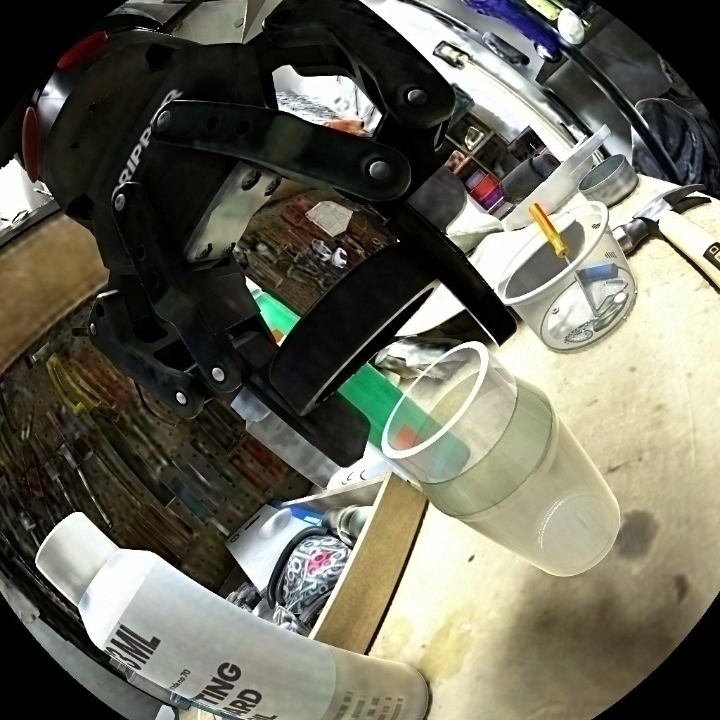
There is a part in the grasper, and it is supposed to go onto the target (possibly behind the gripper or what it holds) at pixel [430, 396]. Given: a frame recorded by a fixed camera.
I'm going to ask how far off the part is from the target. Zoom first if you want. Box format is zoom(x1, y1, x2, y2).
zoom(260, 200, 560, 500)
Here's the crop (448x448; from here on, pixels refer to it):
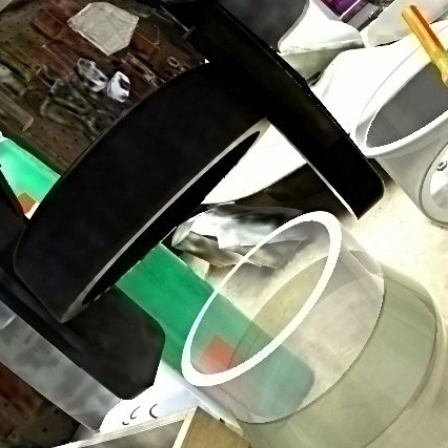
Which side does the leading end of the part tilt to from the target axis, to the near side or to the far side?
Near side
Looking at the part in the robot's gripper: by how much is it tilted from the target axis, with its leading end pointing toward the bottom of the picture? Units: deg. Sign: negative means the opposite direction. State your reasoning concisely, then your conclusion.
Leading end at [172, 219]
10 mm back along its center line: [131, 177]
If it were straight, that would be at [127, 180]
The difference has a component of 4.7 px toward the top of the picture
At about 5.99 px/mm, that's 4.7 / 5.99 = 0.8 mm
Its back end leans asin(0.8 / 10) = 5° that way, so its leading end points toward the bottom of the picture
=> 5
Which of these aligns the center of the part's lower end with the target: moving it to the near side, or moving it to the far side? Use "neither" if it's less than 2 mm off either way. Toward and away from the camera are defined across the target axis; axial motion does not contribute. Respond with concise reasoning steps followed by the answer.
Leading end at [172, 219], target at [255, 293]
Gap along the axis ≈ 20.9 mm
Pushed straight on, it lands at [260, 297]
Its miss has a component of 6.2 px to the near side
Scale that way ≈ 2.12 px/mm
Offset = 6.2 / 2.12 = 2.9 mm
=> Far side
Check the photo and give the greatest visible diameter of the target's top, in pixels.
221 px
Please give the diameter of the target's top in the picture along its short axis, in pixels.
86 px
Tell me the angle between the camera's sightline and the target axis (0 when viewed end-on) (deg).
68 deg
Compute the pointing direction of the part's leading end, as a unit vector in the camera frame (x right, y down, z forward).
[0.69, 0.72, -0.08]
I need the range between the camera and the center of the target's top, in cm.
8.2 cm
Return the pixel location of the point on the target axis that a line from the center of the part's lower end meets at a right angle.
[170, 218]
